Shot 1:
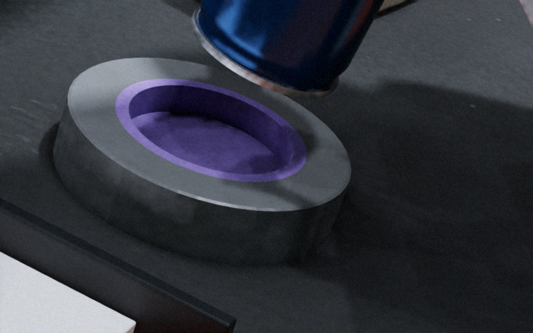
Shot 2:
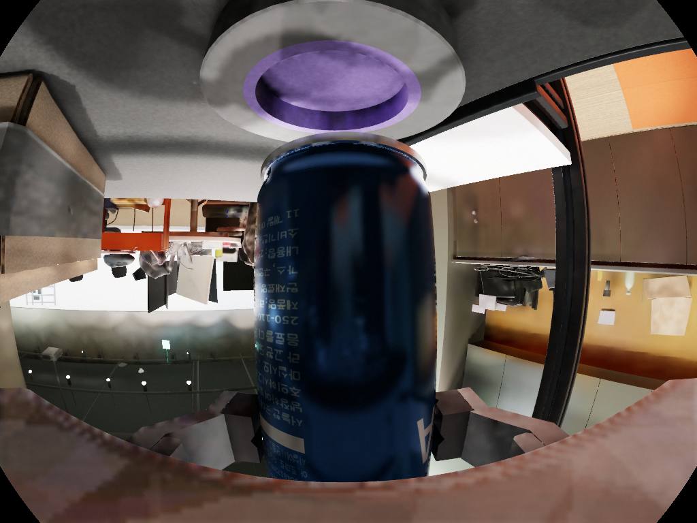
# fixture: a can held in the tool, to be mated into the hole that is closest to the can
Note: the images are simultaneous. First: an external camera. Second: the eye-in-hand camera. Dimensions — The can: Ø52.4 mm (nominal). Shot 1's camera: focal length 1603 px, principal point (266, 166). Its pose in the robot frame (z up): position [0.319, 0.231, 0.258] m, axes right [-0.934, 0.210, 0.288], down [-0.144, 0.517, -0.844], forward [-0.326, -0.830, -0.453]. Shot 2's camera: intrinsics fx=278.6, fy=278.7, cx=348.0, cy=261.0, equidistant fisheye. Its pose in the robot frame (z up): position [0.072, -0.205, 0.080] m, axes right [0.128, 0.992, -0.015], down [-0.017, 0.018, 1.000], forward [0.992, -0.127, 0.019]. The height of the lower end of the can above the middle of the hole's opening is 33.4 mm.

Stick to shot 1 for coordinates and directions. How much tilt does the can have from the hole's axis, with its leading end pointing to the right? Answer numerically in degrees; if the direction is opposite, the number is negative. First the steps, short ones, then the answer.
Leading end at (263, 52)
10 mm back along its center line: (276, 26)
If it were straight, that would be at (272, 25)
The difference has a component of 4.4 px to the right
At about 3.13 px/mm, that's 4.4 / 3.13 = 1.4 mm
Its rear end leans asin(1.4 / 10) = 8° that way, so its leading end points to the left
So: -8
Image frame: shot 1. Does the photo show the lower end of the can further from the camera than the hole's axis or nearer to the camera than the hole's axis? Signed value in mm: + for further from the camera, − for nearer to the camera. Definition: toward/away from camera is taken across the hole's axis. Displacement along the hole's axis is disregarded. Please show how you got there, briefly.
Shot 1: leading end at (263, 52), hole at (212, 128)
Shot 2: leading end at (343, 175), hole at (331, 99)
Let g be the gap along the axis, d the offset away from shot 1's camera, and s the offset to the right in shot 1
s ≈ 8.5 mm
In shot 1 it looks 28.3 mm out along the axis: 0.9 g + 0.44 d = 28.3
In shot 2 it looks 4.7 mm across the axis (right is positive): -0.99 d + 0.13 s = 4.7
Solving: g = 33.2 mm, d = -3.6 mm
So: -3.6
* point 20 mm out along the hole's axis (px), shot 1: (228, 76)
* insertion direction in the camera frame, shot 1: [-0.29, 0.84, 0.45]
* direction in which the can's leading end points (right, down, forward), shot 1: [-0.42, 0.79, 0.44]
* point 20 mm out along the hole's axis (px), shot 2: (329, 145)
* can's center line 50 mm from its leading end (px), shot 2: (345, 338)
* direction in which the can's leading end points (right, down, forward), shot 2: [-0.01, -0.99, 0.12]
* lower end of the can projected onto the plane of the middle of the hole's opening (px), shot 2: (345, 88)
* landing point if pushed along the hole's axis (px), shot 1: (234, 140)
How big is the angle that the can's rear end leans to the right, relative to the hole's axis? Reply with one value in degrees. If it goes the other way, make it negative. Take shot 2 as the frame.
+1
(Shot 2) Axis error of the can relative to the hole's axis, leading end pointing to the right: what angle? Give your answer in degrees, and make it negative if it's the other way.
-1
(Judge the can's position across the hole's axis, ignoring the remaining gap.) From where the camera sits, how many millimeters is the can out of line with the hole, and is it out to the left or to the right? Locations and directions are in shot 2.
4.9 mm, to the right
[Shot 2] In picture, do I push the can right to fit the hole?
No
